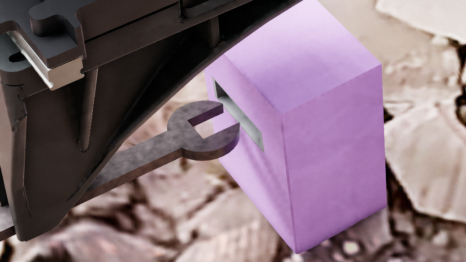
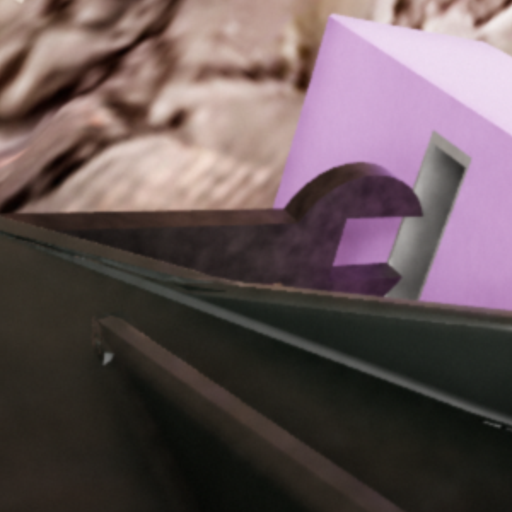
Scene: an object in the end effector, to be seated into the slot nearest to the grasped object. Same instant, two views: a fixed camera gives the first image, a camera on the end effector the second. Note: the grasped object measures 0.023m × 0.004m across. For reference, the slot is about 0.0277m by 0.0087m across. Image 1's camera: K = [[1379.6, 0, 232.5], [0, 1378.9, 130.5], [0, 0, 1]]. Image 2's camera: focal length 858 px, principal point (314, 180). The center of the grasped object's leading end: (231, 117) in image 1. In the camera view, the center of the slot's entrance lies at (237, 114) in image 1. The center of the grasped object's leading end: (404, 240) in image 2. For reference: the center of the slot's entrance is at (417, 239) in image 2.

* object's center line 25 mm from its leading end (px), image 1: (163, 148)
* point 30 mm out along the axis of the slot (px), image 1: (155, 155)
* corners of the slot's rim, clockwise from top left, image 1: (214, 79), (259, 130), (261, 149), (217, 98)
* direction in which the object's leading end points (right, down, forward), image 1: [0.85, -0.40, 0.35]
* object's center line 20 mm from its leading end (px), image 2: (288, 245)
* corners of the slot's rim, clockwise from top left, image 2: (431, 141), (465, 167), (403, 335), (375, 302)
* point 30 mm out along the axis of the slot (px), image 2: (232, 234)
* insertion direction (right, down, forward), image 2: [0.86, 0.06, 0.51]
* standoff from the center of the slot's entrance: 2 mm
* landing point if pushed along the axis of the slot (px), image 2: (417, 240)
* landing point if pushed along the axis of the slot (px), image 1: (237, 114)

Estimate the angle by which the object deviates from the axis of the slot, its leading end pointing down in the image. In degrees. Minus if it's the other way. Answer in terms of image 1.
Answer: 2

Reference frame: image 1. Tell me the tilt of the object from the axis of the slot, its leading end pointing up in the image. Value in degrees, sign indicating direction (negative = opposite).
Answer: -2

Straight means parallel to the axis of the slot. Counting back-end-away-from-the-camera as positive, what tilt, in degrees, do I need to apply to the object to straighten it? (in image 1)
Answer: 4 degrees

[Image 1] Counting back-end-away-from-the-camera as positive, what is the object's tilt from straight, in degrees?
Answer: -4 degrees

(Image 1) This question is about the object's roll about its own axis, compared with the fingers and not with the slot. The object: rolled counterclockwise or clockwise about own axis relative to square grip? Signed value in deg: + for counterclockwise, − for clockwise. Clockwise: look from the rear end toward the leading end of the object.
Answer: 0
